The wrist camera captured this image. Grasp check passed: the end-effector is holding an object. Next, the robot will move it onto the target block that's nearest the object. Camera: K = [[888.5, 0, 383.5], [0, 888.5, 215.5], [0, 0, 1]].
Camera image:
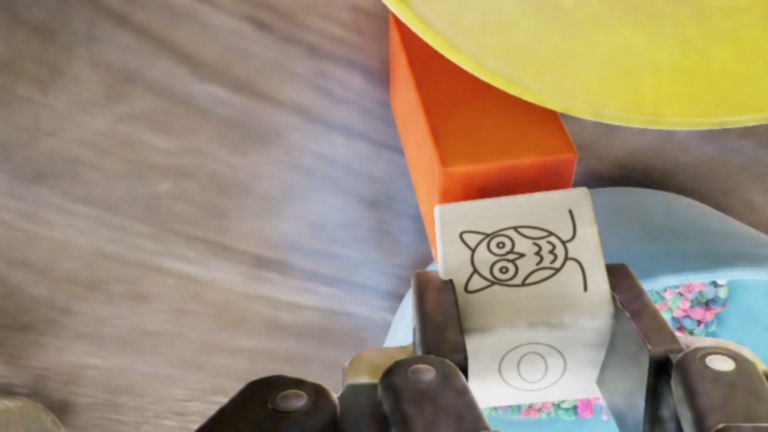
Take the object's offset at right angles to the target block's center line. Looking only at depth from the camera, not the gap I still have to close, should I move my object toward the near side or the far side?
Toward the near side.
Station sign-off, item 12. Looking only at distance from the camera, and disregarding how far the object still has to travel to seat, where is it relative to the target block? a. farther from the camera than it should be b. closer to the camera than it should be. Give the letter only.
a
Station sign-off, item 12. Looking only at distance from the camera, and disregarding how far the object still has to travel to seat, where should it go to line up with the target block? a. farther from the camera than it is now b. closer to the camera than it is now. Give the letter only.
b
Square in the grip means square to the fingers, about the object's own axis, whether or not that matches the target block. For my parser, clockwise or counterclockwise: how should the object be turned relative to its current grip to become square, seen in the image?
clockwise
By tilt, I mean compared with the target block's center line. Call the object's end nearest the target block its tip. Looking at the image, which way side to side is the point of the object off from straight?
Right
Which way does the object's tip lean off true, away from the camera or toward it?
Toward
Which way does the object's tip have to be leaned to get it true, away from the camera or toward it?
Away
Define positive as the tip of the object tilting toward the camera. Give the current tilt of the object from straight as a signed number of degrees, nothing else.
3
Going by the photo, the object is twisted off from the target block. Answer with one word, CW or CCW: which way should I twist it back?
CW
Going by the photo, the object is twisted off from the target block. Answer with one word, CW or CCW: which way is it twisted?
CCW
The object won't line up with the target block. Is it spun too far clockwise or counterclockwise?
It's spun 10° too far counterclockwise.
